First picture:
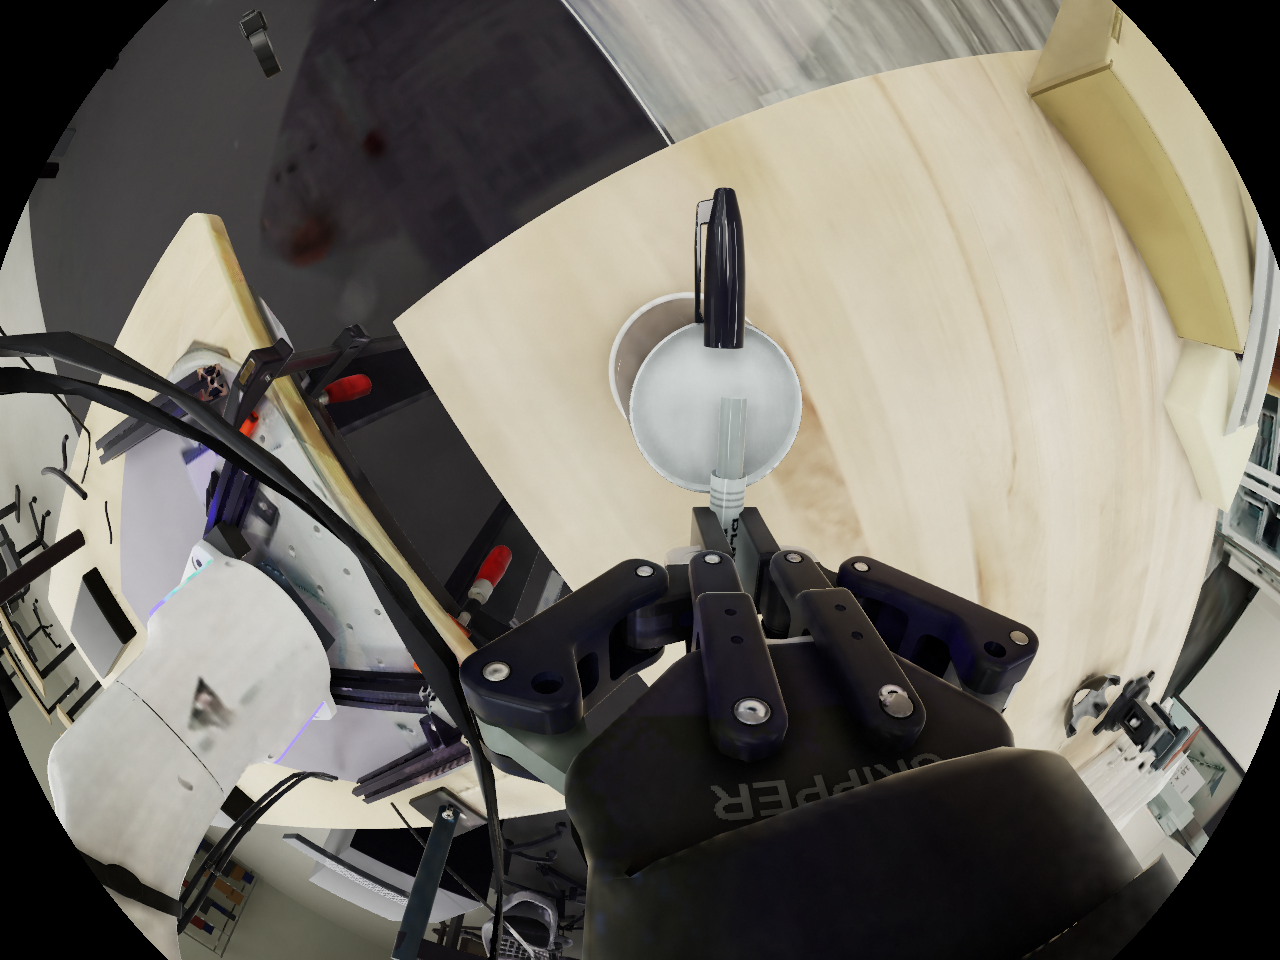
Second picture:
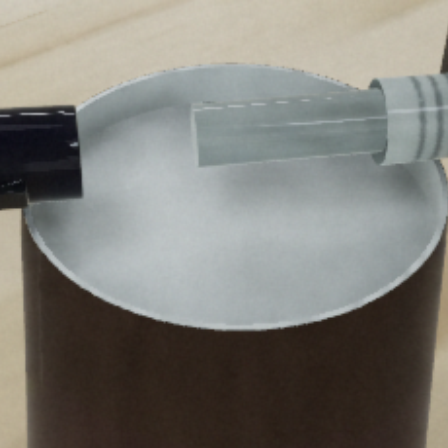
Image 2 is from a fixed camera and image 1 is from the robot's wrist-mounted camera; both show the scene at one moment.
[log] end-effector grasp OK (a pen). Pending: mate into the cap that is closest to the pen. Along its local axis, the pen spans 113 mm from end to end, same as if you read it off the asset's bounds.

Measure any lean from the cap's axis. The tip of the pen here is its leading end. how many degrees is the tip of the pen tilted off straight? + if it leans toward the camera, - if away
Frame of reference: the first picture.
-2.0°

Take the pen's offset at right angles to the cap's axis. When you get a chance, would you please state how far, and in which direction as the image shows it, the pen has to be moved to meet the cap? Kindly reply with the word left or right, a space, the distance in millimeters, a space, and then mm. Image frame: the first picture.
left 4 mm

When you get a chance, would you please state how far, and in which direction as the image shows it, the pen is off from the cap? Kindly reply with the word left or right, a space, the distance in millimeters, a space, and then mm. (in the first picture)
right 4 mm

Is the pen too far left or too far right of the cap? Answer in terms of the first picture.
right

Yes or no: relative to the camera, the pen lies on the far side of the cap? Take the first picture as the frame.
Yes
